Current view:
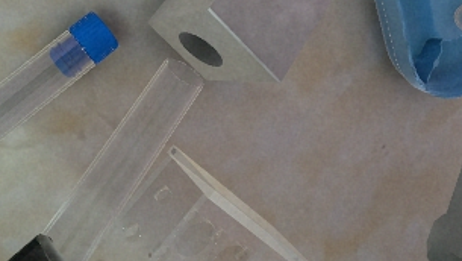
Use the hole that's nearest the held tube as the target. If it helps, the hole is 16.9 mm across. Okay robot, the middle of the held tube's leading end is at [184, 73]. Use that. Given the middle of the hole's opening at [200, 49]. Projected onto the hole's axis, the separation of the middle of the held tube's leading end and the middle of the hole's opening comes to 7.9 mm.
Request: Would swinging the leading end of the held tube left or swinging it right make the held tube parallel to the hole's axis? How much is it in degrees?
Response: Right, 1°
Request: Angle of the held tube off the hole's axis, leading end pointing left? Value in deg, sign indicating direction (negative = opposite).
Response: 1
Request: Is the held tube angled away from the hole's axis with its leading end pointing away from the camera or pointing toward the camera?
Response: Away
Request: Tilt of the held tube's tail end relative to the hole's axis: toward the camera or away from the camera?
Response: Toward
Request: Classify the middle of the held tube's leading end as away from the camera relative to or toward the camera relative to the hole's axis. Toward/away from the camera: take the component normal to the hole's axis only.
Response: Away
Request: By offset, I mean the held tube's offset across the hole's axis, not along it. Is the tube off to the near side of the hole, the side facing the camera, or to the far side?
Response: far
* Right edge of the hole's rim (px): [221, 65]
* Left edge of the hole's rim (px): [179, 34]
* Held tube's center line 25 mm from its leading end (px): [141, 135]
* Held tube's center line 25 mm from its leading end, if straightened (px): [139, 135]
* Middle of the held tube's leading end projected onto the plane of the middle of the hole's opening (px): [197, 55]
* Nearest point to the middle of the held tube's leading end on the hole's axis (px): [186, 68]
